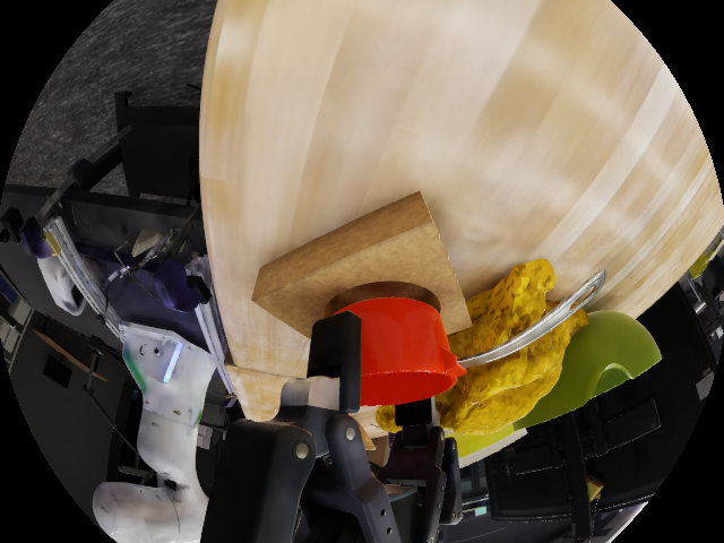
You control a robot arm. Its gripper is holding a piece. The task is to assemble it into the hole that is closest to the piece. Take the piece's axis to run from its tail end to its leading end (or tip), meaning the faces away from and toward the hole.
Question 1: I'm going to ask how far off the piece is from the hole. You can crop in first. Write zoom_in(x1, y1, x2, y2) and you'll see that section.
zoom_in(260, 200, 490, 430)
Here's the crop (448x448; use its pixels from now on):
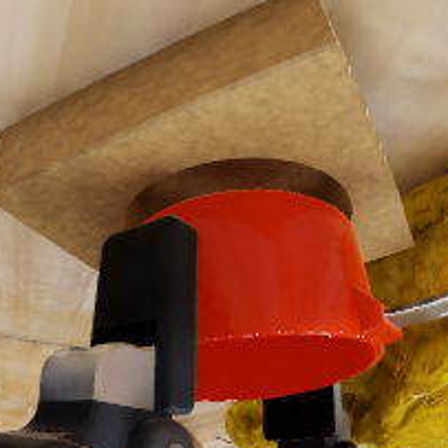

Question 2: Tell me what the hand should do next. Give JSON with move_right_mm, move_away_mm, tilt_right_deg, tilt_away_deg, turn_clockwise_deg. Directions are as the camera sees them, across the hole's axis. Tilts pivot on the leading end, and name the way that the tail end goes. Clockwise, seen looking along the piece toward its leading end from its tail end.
{"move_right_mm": 0.0, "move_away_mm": -0.3, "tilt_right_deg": 0, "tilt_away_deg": 0, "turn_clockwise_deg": 0}
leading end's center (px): [240, 252]
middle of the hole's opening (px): [237, 231]
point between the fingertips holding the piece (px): [237, 270]
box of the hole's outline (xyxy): [121, 157, 352, 281]
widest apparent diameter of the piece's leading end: 229 px
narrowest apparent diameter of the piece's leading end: 110 px
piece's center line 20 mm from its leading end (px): [246, 324]
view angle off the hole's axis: 59°
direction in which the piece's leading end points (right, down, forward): [-0.03, -0.75, 0.66]
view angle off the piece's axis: 62°
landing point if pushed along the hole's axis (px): [238, 232]
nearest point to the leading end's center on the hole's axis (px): [239, 252]
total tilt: 0°
